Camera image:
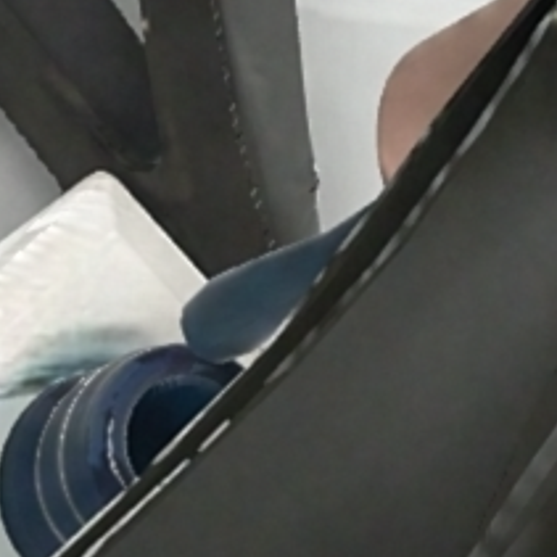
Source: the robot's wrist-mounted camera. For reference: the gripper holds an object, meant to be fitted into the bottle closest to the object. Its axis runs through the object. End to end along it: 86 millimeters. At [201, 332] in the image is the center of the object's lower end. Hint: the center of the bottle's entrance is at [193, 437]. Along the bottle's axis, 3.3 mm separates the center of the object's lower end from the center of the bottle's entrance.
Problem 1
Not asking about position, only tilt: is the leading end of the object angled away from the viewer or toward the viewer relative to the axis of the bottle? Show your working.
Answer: Leading end at [201, 332]
10 mm back along its center line: [310, 272]
If it were straight, that would be at [278, 286]
The difference has a component of 37.2 px away from the viewer
At about 16.46 px/mm, that's 37.2 / 16.46 = 2.3 mm
Its rear end leans asin(2.3 / 10) = 13° that way, so its leading end points toward the viewer
Answer: toward

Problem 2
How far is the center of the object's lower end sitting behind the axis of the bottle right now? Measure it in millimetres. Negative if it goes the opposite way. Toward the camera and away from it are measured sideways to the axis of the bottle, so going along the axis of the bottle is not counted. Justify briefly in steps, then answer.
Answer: Leading end at [201, 332], bottle at [193, 437]
Gap along the axis ≈ 3.3 mm
Pushed straight in, it lands at [177, 346]
Its miss has a component of 26.9 px away from the viewer
Scale that way ≈ 16.4 px/mm
Offset = 26.9 / 16.4 = 1.6 mm
Answer: 1.6

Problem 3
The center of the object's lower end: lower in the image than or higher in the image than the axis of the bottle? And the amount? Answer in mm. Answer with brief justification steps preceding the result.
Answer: Leading end at [201, 332], bottle at [193, 437]
Gap along the axis ≈ 3.3 mm
Pushed straight in, it lands at [177, 346]
Its miss has a component of 87.3 px toward the top of the picture
Scale that way ≈ 17.28 px/mm
Offset = 87.3 / 17.28 = 5.1 mm
Answer: 5.1 mm higher

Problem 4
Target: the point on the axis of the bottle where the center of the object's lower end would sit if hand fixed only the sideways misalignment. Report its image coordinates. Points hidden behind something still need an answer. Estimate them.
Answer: [217, 424]
